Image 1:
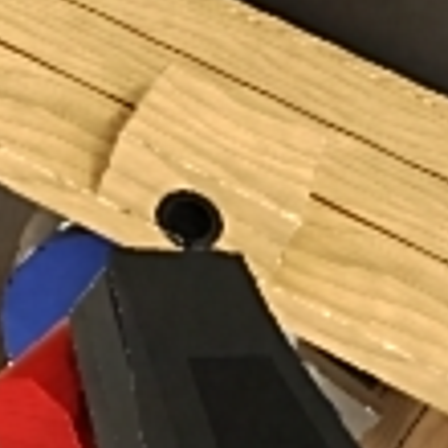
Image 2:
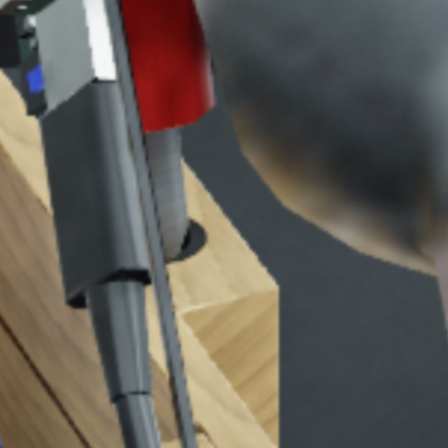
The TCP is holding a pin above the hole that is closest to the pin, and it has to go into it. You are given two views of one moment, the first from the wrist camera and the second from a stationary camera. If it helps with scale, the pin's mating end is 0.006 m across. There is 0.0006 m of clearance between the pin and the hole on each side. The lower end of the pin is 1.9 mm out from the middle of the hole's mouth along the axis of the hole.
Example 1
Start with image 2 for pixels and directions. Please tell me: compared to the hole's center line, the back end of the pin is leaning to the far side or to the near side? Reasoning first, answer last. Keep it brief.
Leading end at [167, 256]
30 mm back along its center line: [140, 16]
If it were straight, that would be at [163, 42]
The difference has a component of 34.5 px to the far side
At about 4.63 px/mm, that's 34.5 / 4.63 = 7.5 mm
Its back end leans asin(7.5 / 30) = 14° that way, so its leading end points to the near side
Answer: far side
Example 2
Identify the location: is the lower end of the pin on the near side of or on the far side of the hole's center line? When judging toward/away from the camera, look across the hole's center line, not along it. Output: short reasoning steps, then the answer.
Image 2: leading end at [167, 256], hole at [161, 237]
Image 1: leading end at [219, 255], hole at [189, 220]
Let g be the gap along the axis, d the offset away from image 2's camera, and s the offset to the right in image 2
s ≈ 0.7 mm
In image 2 it looks -2.2 mm out along the axis: 0.82 g + 0.57 d = -2.2
In image 1 it looks 6.4 mm across the axis (right is positive): -0.93 d + 0.36 s = 6.4
Solving: g = 1.9 mm, d = -6.6 mm
Answer: near side
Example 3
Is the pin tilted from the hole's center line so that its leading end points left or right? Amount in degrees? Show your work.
Leading end at [167, 256]
30 mm back along its center line: [140, 16]
If it were straight, that would be at [163, 42]
The difference has a component of 23.3 px left
At about 8.61 px/mm, that's 23.3 / 8.61 = 2.7 mm
Its back end leans asin(2.7 / 30) = 5° that way, so its leading end points right
Answer: right, 5°
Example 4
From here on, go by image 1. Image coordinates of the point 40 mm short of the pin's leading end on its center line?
[61, 406]
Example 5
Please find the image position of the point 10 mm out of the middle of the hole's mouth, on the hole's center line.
[170, 259]
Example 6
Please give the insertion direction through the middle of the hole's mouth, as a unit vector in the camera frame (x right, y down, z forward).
[0.31, -0.36, 0.88]
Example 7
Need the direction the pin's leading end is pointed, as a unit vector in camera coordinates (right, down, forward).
[0.53, -0.23, 0.82]
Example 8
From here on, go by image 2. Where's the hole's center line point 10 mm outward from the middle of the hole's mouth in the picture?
[159, 168]
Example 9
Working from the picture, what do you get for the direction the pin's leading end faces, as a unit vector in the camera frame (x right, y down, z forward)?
[0.12, 0.92, 0.37]
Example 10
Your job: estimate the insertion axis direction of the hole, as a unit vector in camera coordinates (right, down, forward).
[0.03, 0.80, 0.59]
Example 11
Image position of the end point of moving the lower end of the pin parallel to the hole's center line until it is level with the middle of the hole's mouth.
[167, 269]
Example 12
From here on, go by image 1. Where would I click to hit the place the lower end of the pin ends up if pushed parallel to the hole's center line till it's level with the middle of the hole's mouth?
[222, 248]
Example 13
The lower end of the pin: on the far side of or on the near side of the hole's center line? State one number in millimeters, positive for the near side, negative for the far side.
-2.0
